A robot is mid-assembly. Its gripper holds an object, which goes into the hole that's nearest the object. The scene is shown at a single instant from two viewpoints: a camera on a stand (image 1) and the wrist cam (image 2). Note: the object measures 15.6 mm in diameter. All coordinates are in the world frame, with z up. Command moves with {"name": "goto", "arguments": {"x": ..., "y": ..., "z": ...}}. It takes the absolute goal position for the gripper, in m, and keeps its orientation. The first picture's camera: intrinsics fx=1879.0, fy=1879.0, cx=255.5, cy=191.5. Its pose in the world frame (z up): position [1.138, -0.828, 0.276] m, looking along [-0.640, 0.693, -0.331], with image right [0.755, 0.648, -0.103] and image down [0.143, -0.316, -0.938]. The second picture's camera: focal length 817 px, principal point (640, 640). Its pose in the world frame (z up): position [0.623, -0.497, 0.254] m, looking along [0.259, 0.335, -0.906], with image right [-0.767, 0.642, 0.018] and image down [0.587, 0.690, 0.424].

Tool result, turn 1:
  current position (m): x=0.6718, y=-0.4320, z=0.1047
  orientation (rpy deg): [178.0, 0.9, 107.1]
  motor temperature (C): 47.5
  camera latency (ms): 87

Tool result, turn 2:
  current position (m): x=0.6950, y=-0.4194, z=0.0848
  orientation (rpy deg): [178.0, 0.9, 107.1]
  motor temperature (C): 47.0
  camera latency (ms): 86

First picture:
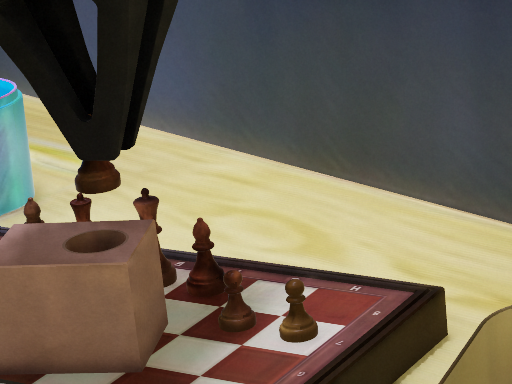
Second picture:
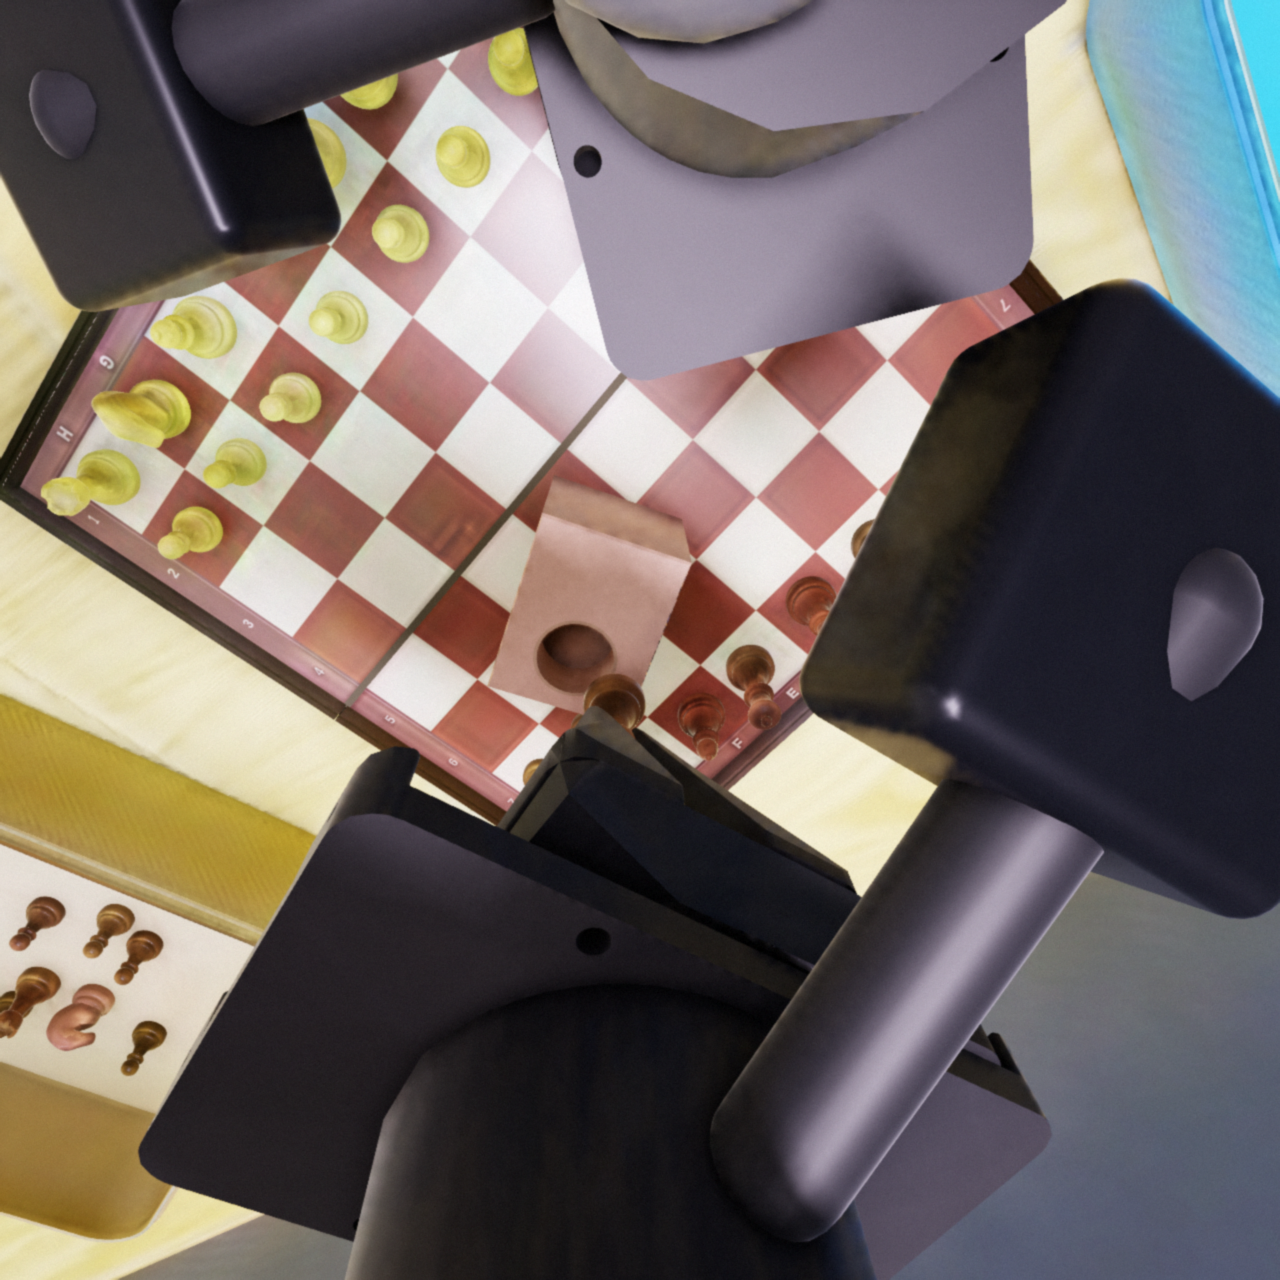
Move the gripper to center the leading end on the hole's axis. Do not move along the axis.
{"name": "goto", "arguments": {"x": 0.7006, "y": -0.4292, "z": 0.0848}}
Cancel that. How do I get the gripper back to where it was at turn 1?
{"name": "goto", "arguments": {"x": 0.6718, "y": -0.4320, "z": 0.1047}}
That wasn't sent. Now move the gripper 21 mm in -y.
{"name": "goto", "arguments": {"x": 0.6950, "y": -0.4404, "z": 0.0848}}
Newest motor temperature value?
47.0 C
